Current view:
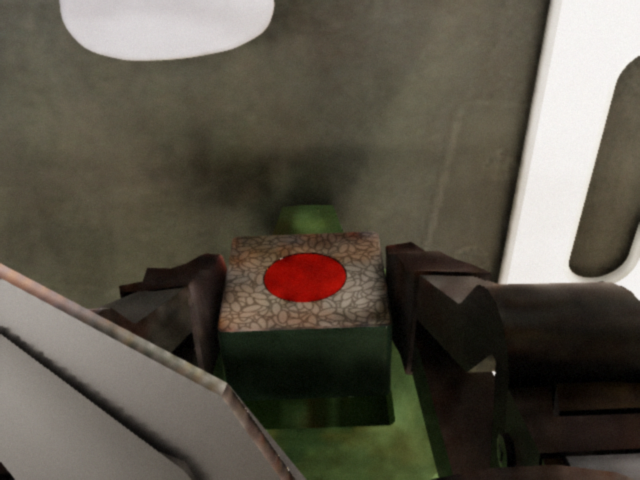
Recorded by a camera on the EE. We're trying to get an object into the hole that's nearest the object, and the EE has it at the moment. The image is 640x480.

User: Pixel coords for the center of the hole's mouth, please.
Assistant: [309, 363]
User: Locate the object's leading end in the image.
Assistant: [309, 344]
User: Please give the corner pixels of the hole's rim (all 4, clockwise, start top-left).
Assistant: [237, 312], [380, 307], [395, 424], [224, 431]
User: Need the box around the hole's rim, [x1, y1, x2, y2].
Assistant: [224, 307, 395, 431]
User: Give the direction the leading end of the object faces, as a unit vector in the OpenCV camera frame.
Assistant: [0.04, 0.84, 0.54]
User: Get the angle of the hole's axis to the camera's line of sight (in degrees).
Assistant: 42.5°
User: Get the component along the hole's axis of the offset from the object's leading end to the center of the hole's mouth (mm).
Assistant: 2 mm
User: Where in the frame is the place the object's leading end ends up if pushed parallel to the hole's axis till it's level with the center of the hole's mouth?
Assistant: [309, 350]
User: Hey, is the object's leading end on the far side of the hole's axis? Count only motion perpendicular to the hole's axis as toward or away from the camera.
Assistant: Yes
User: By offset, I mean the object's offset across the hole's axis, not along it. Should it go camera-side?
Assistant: Yes.
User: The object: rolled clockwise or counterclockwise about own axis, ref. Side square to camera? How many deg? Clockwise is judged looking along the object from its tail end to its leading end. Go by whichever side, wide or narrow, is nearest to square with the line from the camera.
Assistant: Clockwise, 2.2°
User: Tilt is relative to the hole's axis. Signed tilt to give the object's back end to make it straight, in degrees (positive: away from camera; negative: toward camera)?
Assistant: -4.5°
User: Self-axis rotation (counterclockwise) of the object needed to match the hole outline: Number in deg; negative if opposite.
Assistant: 0.3
